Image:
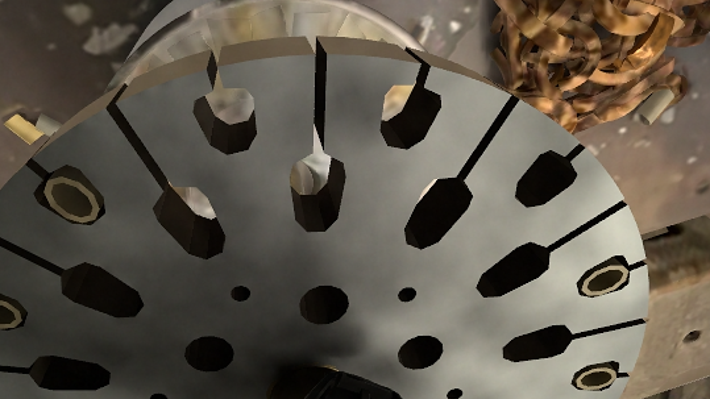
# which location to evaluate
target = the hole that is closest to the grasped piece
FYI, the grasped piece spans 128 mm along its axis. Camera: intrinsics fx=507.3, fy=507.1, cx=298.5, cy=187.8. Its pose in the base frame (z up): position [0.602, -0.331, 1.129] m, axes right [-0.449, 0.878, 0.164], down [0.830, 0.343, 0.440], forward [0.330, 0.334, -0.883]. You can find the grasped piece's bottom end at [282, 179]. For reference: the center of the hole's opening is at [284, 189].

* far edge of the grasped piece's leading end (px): [287, 195]
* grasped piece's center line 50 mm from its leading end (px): [294, 267]
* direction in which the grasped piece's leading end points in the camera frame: [-0.09, -0.46, 0.88]
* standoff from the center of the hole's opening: 0.3 cm
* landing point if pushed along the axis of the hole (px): [280, 175]
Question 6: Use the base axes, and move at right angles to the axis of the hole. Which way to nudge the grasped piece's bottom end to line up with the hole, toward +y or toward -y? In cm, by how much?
+y, 0.4 cm
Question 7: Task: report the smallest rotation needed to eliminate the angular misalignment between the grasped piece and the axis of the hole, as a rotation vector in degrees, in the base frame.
[-3, -3, 0]
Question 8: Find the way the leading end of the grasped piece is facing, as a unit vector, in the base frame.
[-0.05, 0.06, -1.00]
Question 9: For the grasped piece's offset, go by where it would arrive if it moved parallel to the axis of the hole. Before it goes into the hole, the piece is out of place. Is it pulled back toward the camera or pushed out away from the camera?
Pulled back
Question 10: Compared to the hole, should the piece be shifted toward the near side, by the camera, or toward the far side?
Toward the far side, 6 mm.
